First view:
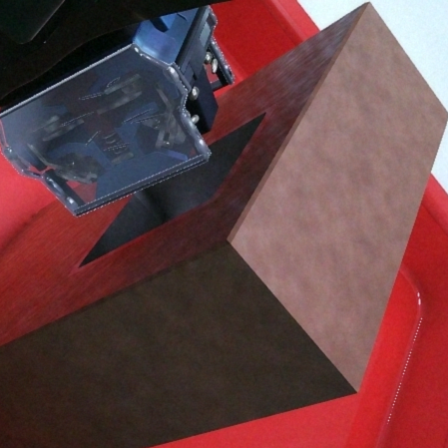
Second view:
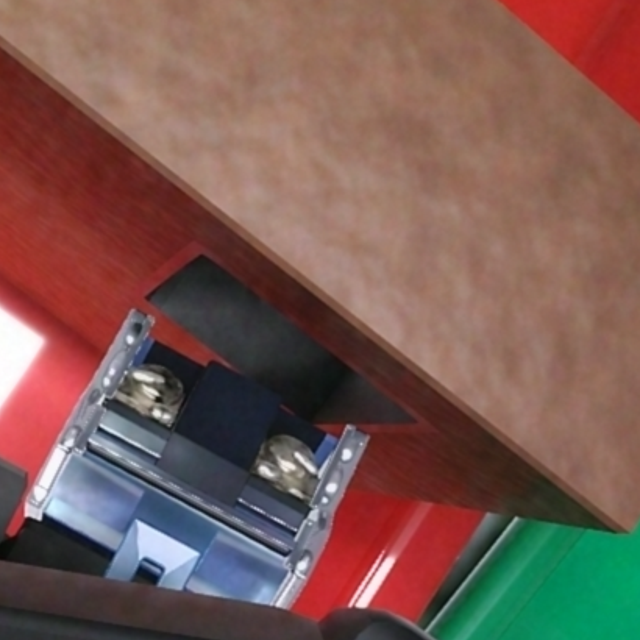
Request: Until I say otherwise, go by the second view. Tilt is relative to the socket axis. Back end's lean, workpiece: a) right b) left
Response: a
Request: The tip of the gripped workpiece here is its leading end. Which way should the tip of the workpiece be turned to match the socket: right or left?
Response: Right
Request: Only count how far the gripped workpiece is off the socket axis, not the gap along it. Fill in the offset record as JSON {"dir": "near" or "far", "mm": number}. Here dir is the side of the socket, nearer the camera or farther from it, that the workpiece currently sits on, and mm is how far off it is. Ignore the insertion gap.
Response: {"dir": "near", "mm": 4.1}
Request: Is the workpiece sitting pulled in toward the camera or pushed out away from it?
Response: Pulled in toward the camera, 4.1 mm.
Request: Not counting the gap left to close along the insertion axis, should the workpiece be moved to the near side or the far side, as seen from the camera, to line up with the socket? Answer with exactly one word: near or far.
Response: far
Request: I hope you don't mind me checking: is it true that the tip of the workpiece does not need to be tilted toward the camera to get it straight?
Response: No
